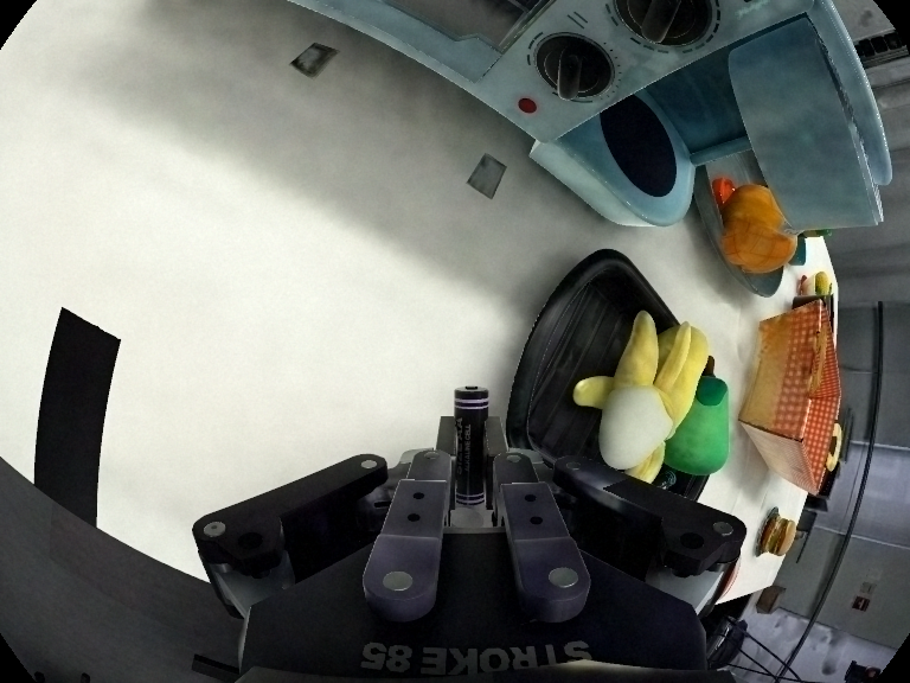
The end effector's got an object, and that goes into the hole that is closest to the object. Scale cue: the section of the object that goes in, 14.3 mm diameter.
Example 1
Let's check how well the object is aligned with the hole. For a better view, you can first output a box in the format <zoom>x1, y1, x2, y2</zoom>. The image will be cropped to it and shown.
<zoom>400, 380, 580, 560</zoom>
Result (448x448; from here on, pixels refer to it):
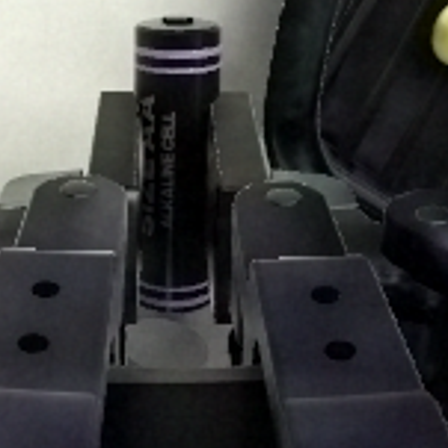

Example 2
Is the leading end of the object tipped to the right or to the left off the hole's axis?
right

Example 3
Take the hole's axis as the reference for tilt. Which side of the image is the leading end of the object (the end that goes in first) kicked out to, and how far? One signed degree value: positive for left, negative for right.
-12°

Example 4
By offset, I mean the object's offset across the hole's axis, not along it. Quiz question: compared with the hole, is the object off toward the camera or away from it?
Away from it

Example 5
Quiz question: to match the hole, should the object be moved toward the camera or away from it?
Toward it

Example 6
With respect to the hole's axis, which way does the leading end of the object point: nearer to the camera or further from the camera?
nearer

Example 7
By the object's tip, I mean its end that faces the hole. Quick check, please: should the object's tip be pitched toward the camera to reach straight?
No
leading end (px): (173, 297)
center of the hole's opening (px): (164, 345)
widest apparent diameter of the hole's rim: 91 px
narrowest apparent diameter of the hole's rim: 53 px
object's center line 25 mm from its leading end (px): (175, 164)
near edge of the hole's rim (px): (157, 371)
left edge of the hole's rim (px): (120, 333)
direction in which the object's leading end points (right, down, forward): [0.00, 1.00, 0.03]
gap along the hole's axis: 3 mm
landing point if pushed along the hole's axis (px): (169, 312)
